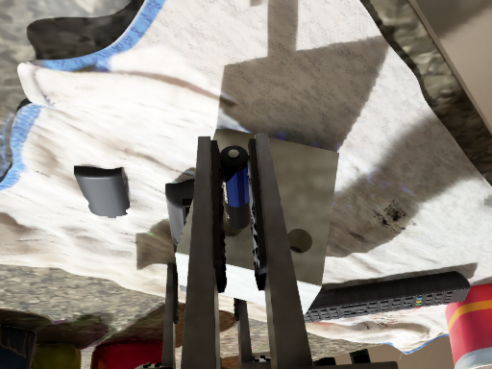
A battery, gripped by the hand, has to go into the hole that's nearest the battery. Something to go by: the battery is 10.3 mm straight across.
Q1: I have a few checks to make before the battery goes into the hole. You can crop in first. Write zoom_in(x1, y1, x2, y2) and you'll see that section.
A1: zoom_in(170, 150, 290, 270)
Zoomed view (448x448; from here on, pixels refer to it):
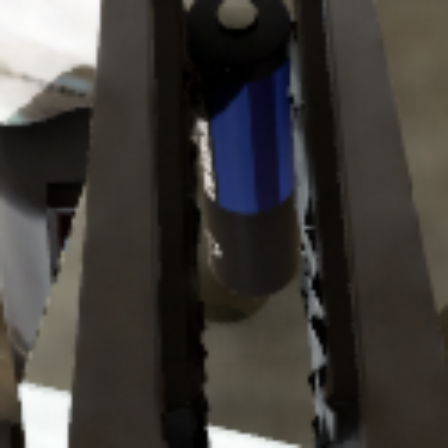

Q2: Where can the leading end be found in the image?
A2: (255, 262)

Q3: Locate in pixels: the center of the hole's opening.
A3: (223, 278)

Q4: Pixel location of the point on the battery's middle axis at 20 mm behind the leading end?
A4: (248, 161)

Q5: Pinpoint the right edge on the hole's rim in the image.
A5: (272, 284)

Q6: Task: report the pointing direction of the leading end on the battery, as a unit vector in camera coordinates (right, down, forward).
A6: [0.03, 0.58, 0.81]

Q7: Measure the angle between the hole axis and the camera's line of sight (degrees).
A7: 27

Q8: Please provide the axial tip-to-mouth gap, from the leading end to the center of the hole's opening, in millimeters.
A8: 6.9

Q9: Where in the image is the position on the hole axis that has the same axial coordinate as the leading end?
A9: (226, 250)

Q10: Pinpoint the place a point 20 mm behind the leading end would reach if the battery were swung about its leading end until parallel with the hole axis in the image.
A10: (268, 171)

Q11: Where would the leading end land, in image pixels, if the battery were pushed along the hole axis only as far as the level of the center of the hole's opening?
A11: (252, 289)

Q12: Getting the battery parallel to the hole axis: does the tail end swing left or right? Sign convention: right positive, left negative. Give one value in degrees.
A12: 6

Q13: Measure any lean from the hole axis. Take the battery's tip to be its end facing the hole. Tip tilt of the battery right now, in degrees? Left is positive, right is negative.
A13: -6°

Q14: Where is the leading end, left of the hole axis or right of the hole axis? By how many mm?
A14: 3.5 mm right

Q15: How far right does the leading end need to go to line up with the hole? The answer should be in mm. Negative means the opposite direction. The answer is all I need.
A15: -3.5

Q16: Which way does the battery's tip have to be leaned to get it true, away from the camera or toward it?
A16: Away
